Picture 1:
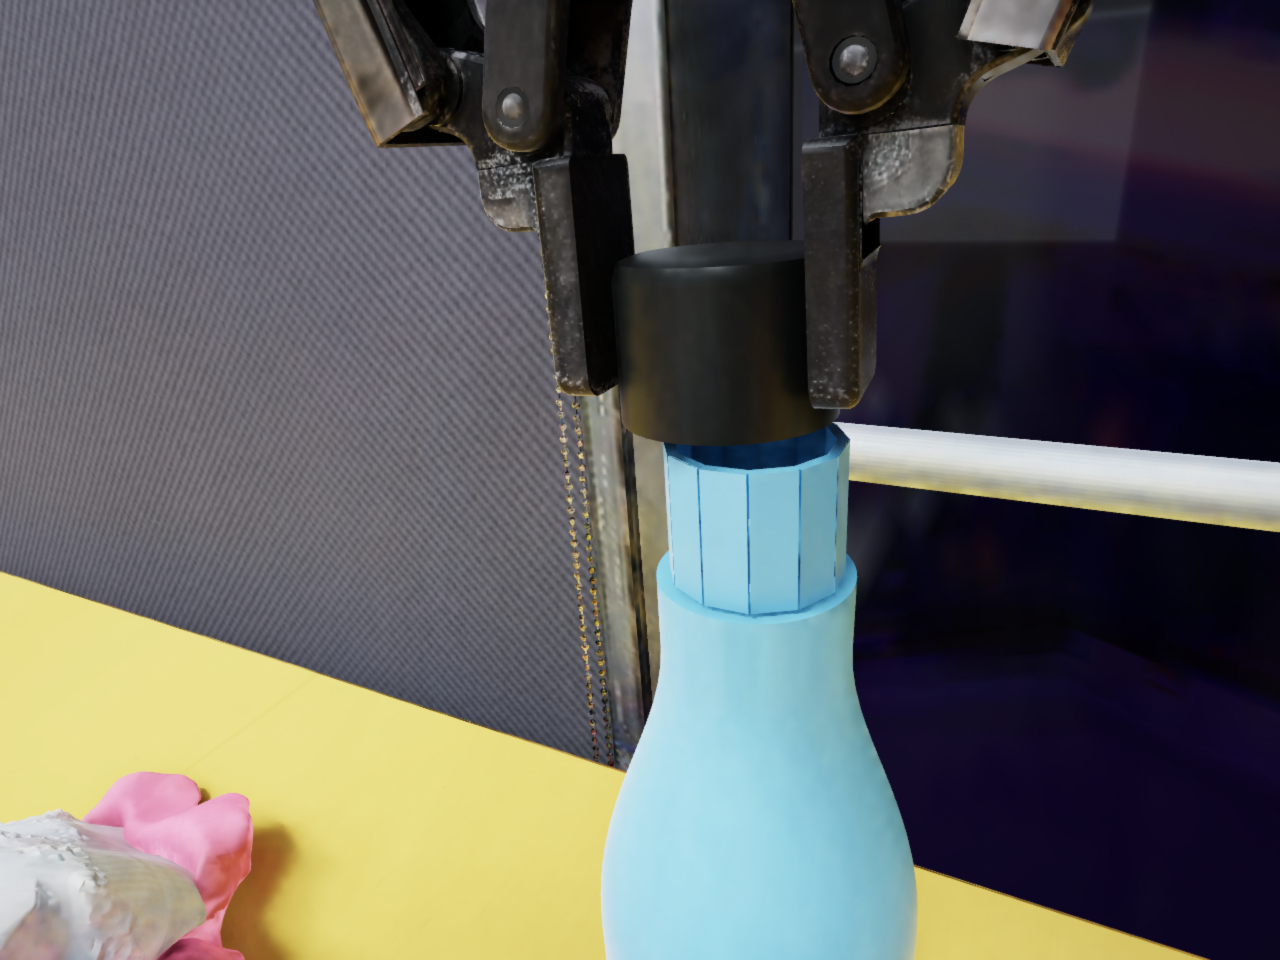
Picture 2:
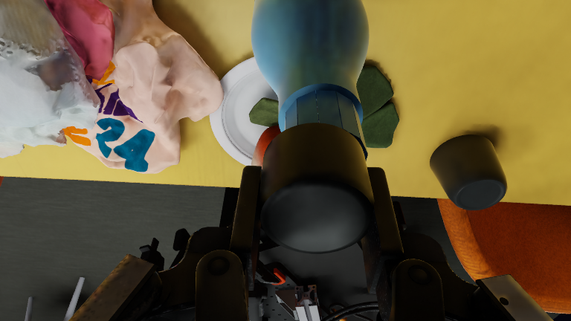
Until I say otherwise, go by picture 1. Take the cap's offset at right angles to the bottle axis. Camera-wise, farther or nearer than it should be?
Farther
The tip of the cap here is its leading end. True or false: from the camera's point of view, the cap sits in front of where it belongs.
False
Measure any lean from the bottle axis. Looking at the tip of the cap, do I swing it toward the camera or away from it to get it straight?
Away
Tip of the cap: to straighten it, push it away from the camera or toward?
Away
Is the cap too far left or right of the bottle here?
left
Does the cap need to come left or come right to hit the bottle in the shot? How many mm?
Right, 4 mm
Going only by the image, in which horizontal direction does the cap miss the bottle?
Leftward
